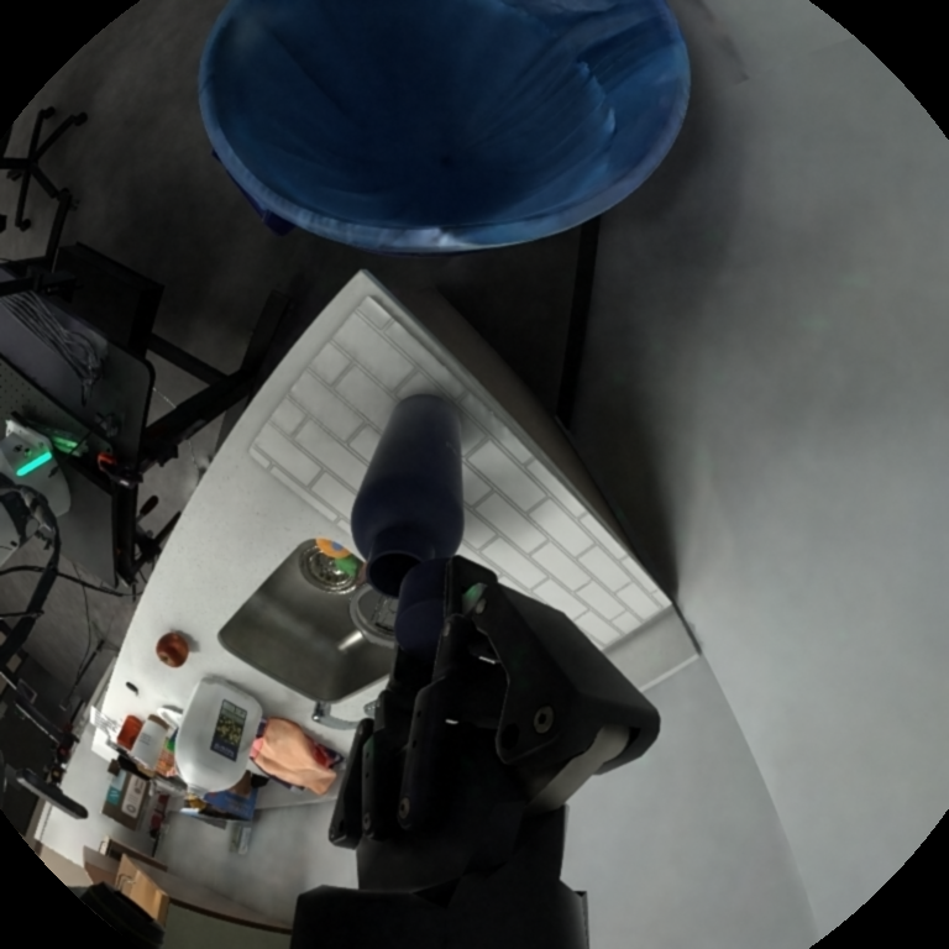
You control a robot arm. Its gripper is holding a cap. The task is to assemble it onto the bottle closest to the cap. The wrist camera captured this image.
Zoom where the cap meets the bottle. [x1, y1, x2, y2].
[270, 390, 580, 700]
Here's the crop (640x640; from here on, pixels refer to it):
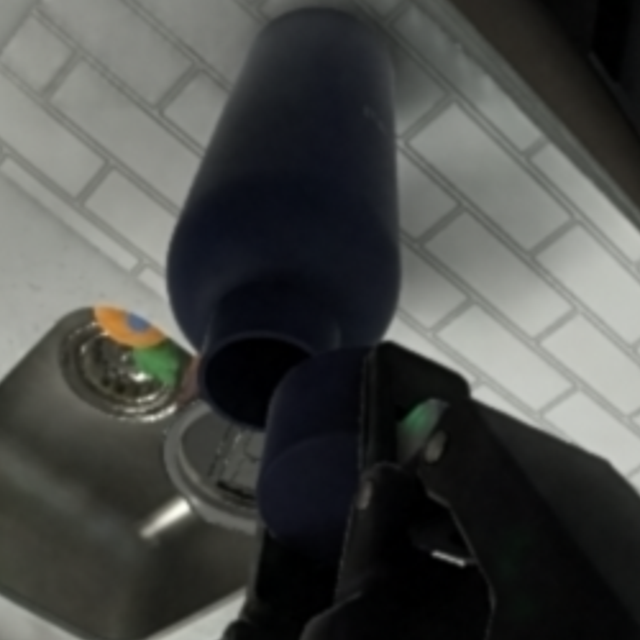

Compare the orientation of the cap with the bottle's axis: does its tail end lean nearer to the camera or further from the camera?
Nearer

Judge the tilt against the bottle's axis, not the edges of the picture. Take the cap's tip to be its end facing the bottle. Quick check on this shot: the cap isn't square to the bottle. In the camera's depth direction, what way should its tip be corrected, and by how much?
Toward the camera, 4°

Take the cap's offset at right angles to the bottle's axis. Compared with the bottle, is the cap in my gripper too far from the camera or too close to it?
It's too close to the camera.

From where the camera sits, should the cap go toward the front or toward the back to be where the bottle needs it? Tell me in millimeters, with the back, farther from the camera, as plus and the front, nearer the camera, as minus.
+16.5 mm

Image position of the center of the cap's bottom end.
[364, 419]

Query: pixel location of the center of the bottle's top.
[266, 385]

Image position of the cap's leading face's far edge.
[355, 483]

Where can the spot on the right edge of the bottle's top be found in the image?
[337, 391]

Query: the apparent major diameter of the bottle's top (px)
140

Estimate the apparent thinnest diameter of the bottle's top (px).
101

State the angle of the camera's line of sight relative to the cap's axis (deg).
42

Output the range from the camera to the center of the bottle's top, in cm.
21.7 cm

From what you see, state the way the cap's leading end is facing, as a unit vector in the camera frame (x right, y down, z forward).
[-0.03, -0.42, 0.91]

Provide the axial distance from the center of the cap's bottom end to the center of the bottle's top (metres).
0.0256

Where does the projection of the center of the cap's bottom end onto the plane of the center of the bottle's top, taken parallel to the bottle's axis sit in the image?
[365, 345]

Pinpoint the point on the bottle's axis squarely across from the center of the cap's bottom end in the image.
[255, 458]

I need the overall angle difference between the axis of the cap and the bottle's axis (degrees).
4
